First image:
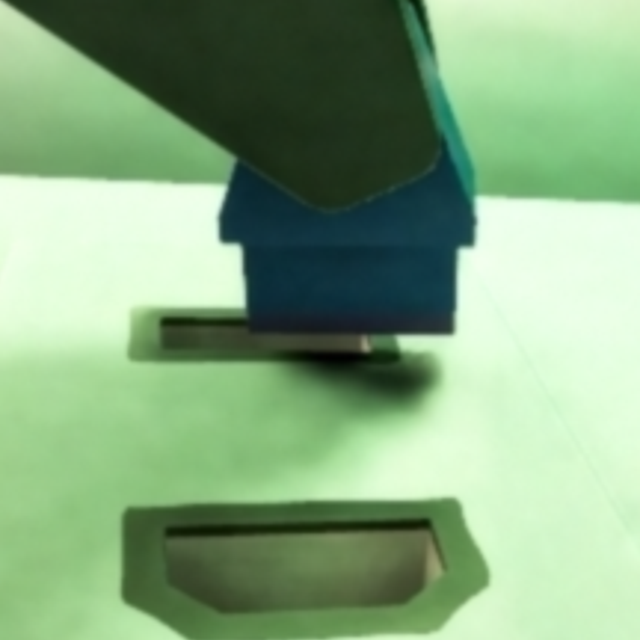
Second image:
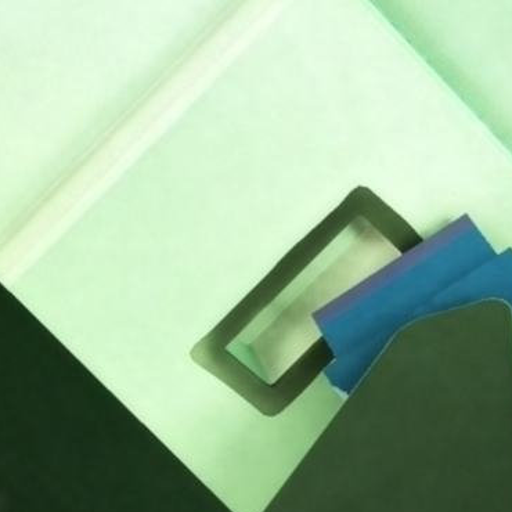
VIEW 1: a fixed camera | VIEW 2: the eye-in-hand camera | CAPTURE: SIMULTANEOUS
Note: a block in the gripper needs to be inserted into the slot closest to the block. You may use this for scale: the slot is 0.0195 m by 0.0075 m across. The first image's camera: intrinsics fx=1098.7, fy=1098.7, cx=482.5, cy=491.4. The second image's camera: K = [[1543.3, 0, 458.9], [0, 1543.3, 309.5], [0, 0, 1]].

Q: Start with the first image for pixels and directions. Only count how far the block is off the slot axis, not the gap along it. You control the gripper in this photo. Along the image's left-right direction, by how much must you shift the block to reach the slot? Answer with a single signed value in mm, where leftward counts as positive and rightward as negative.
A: +8.0 mm
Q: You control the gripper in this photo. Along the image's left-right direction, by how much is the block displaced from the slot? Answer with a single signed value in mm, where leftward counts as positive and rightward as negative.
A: -8.0 mm
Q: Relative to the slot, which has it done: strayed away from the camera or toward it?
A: toward
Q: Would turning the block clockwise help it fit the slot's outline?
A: No.
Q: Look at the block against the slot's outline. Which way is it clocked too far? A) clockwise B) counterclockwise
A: A
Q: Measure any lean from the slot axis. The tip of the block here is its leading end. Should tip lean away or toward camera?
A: toward
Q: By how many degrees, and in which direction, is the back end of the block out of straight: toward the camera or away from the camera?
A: 10°, toward the camera
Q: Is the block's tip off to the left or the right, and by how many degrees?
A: The right, 5°
